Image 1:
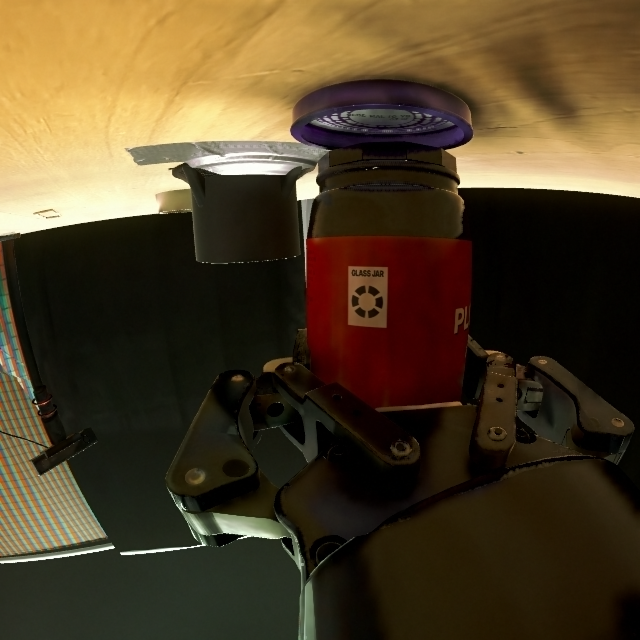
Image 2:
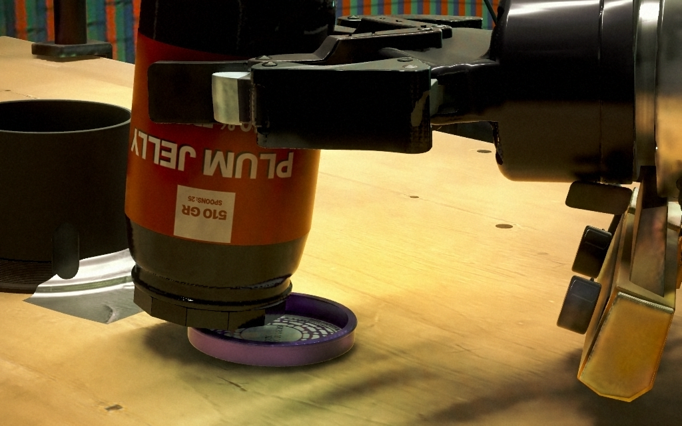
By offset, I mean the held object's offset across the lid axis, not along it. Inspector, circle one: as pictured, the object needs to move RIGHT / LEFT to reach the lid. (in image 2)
Right
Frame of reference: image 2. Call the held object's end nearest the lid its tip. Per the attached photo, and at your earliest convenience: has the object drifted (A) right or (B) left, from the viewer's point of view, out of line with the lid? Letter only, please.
B
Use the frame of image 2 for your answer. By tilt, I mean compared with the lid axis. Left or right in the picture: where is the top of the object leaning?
Right
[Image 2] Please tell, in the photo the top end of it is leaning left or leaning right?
right
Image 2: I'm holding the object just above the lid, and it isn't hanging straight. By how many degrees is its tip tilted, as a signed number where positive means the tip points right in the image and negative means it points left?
-5°
